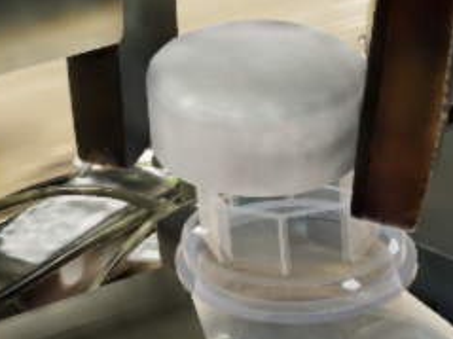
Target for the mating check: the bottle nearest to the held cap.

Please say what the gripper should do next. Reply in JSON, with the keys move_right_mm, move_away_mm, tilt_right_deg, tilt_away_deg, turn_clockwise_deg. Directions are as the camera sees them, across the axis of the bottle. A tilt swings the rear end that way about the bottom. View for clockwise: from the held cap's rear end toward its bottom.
{"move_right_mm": 3.0, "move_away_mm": -2.7, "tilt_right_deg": -5, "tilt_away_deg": 7, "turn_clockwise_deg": 0}

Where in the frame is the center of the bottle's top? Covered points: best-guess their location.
x=284, y=179

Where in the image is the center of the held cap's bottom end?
x=255, y=137

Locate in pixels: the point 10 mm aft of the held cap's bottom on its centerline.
x=256, y=69

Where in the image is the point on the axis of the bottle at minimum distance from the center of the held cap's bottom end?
x=281, y=144

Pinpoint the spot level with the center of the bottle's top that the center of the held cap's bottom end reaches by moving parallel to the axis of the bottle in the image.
x=258, y=171
